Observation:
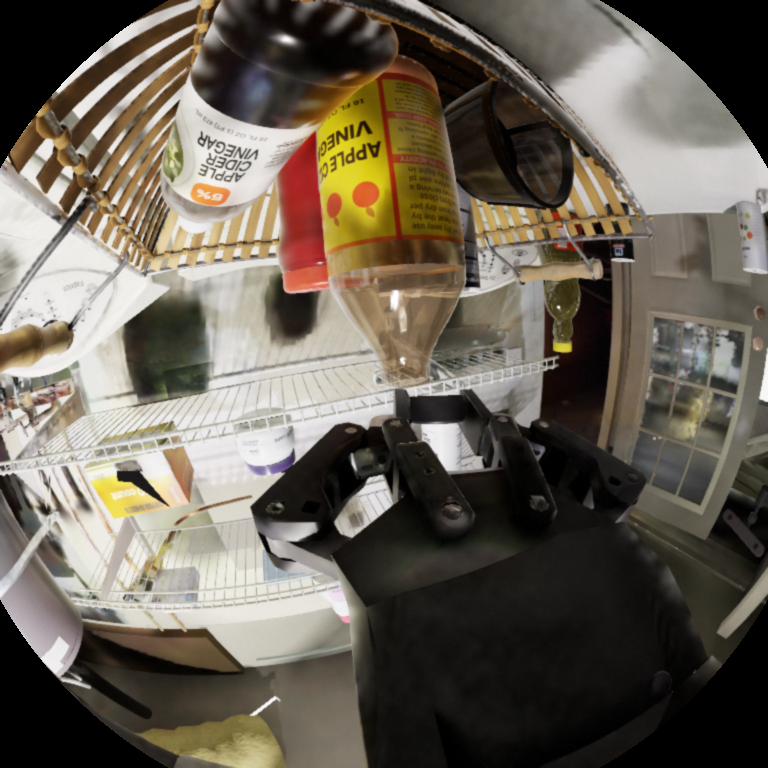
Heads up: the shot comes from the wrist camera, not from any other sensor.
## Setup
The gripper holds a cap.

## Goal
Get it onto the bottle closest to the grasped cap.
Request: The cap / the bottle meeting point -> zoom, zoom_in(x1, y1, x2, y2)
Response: zoom_in(380, 320, 570, 510)
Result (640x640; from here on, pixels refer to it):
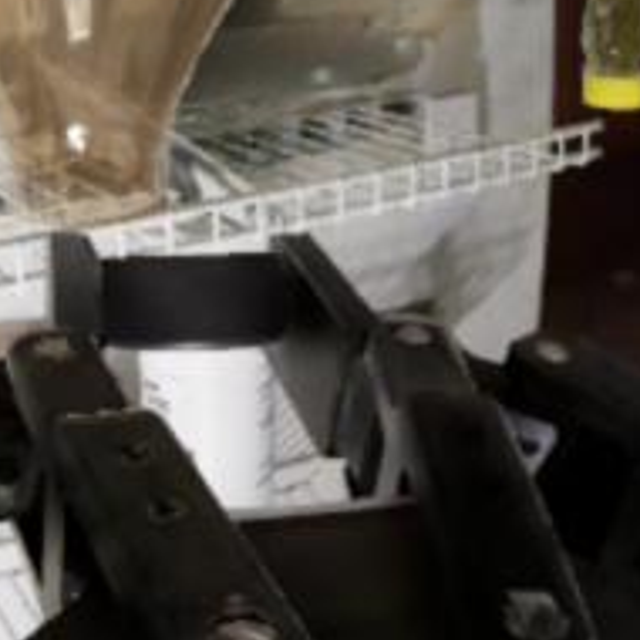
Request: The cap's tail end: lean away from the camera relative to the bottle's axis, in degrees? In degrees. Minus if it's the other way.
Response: -21
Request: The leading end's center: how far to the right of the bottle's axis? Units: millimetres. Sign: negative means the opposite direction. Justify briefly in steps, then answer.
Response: Leading end at [189, 256], bottle at [88, 203]
Gap along the axis ≈ 8.3 mm
Pushed straight on, it lands at [188, 205]
Its miss has a component of 99.7 px to the right
Scale that way ≈ 6.38 px/mm
Offset = 99.7 / 6.38 = 15.6 mm
Answer: 15.6
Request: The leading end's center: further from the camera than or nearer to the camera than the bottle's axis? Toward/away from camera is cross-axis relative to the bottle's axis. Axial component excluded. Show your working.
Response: Leading end at [189, 256], bottle at [88, 203]
Gap along the axis ≈ 8.3 mm
Pushed straight on, it lands at [188, 205]
Its miss has a component of 7.2 px nearer to the camera
Scale that way ≈ 1.76 px/mm
Offset = 7.2 / 1.76 = 4.1 mm
Answer: Nearer
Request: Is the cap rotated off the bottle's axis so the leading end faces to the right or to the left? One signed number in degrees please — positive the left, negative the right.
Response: -1
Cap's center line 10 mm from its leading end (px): [190, 320]
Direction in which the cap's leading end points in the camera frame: [-0.02, -1.00, 0.07]
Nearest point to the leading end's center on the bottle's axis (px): [91, 252]
